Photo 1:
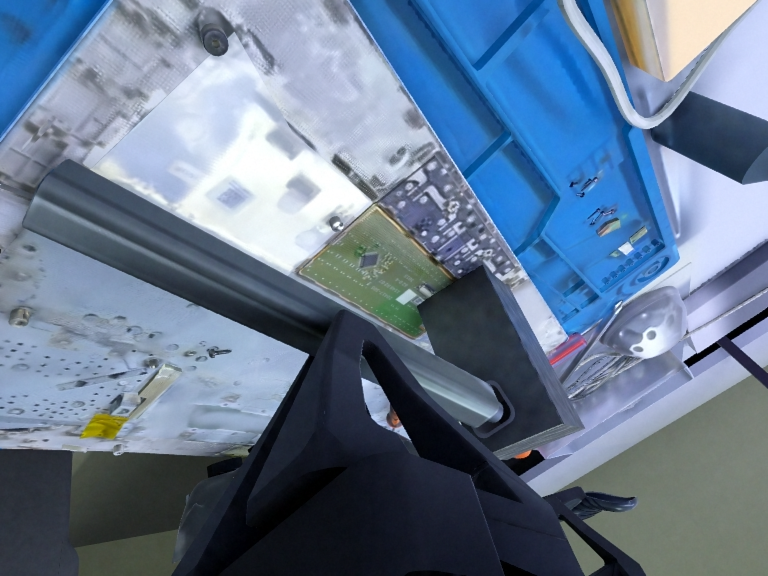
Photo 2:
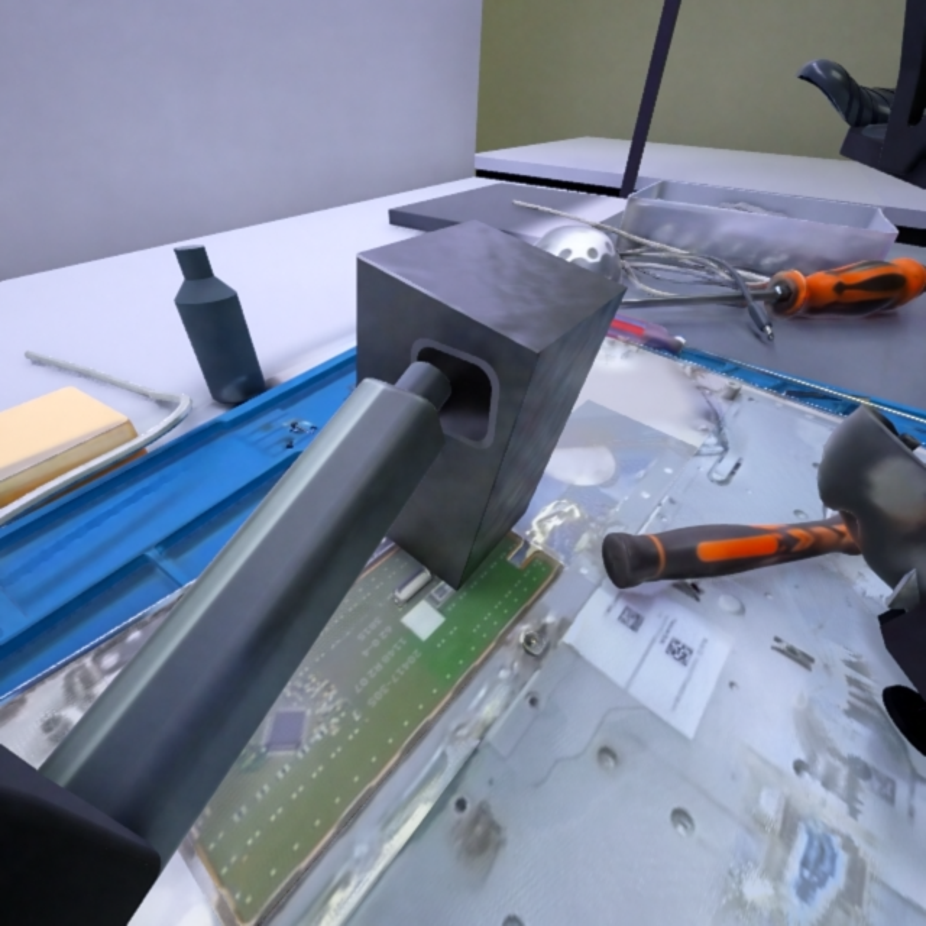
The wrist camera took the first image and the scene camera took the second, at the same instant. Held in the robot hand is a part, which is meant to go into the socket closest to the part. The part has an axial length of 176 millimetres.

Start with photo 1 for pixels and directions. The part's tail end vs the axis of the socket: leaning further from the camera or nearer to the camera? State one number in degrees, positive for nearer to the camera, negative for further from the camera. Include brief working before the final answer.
If it were straight, the part would be seen about 22° from end-on
It's seen about 40° from end-on
Its tail end leans 40 - 22 = 18° further from the camera, so its leading end points nearer to the camera
Answer: -18

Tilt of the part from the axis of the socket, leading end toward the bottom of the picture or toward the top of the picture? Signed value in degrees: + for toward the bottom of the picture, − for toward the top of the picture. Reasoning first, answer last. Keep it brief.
Leading end at (494, 411)
50 mm back along its center line: (415, 373)
If it were straight, that would be at (441, 401)
The difference has a component of 23.5 px toward the top of the picture
At about 2.73 px/mm, that's 23.5 / 2.73 = 8.6 mm
Its tail end leans asin(8.6 / 50) = 10° that way, so its leading end points toward the bottom of the picture
Answer: 10

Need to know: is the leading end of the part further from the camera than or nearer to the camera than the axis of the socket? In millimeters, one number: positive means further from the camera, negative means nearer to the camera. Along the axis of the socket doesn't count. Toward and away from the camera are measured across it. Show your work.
Photo 1: leading end at (494, 411), socket at (486, 408)
Photo 2: leading end at (431, 379), socket at (451, 395)
Let g be the gap along the axis, d the offset away from photo 1's camera, and s the offset downward in photo 1
s ≈ 0.7 mm
In photo 1 it looks -3.5 mm out along the axis: 0.38 g + 0.92 d = -3.5
In photo 2 it looks 1.6 mm out along the axis: 0.73 g - 0.01 d - 0.68 s = 1.6
Solving: g = 2.8 mm, d = -5.0 mm
Answer: -5.0

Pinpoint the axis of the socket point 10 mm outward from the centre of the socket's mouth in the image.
(478, 407)

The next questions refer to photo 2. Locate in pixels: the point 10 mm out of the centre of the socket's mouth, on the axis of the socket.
(420, 416)

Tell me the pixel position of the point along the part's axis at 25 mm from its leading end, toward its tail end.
(358, 476)

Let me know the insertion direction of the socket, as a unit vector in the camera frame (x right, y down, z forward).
[0.59, -0.51, 0.63]

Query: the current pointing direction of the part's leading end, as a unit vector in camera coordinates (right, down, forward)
[0.48, -0.77, 0.42]

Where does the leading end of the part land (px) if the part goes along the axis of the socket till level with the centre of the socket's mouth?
(439, 373)

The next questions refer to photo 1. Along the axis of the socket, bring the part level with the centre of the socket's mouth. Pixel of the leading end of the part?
(497, 412)
